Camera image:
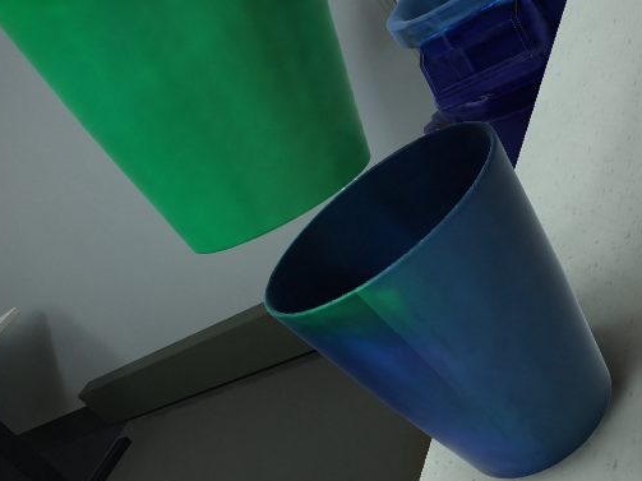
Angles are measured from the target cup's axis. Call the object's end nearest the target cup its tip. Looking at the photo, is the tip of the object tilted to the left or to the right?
To the left.
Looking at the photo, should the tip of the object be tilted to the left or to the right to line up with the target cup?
To the right.
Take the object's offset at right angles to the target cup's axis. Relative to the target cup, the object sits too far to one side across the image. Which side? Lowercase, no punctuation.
left
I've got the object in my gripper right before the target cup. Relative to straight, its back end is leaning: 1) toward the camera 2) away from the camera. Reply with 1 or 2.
2
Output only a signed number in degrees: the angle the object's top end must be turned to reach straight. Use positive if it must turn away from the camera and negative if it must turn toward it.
-2
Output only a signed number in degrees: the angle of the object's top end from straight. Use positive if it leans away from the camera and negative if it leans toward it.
2
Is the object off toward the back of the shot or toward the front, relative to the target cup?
Toward the front
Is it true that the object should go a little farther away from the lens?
Yes
